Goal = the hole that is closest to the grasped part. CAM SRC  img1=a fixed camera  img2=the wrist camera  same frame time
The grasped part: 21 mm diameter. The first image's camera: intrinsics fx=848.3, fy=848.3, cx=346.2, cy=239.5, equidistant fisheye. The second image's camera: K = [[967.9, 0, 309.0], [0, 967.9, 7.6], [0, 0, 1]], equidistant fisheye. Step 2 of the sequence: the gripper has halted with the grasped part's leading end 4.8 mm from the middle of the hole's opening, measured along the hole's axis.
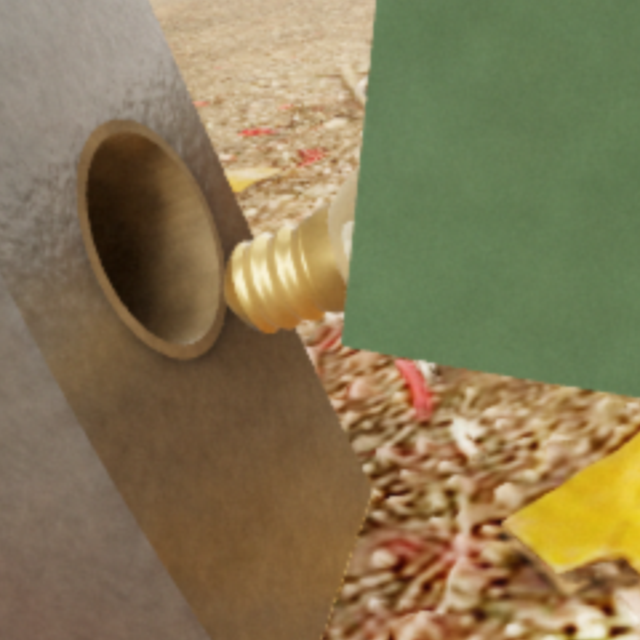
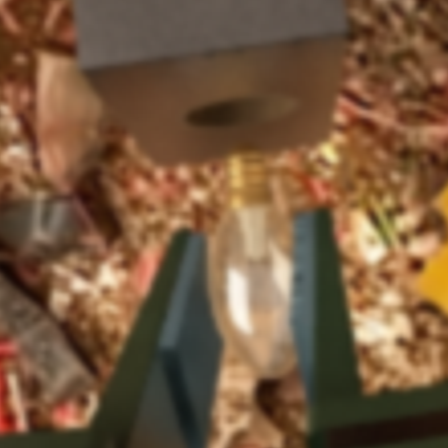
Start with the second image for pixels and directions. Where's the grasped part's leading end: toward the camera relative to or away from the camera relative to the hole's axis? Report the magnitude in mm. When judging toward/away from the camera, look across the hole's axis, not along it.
8.0 mm away

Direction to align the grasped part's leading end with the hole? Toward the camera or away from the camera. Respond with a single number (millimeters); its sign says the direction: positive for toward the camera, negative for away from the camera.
8.0

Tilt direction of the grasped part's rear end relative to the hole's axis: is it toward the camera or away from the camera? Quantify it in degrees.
1° toward
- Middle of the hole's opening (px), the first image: (158, 236)
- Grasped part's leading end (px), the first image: (232, 296)
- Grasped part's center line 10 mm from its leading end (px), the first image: (323, 265)
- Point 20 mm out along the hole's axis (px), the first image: (343, 166)
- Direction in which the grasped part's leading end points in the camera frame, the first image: [-0.88, 0.31, 0.35]
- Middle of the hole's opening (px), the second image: (239, 112)
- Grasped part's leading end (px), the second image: (242, 144)
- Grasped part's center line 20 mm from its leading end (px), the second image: (254, 241)
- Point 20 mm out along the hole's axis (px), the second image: (253, 212)
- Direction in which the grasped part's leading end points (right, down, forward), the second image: [-0.13, -0.93, 0.35]
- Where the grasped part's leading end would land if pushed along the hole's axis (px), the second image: (239, 122)
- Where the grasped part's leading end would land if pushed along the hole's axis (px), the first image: (192, 309)

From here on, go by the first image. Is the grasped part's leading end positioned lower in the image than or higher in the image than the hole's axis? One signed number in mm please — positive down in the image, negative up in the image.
7.8

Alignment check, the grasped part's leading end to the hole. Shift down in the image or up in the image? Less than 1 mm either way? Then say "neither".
Up
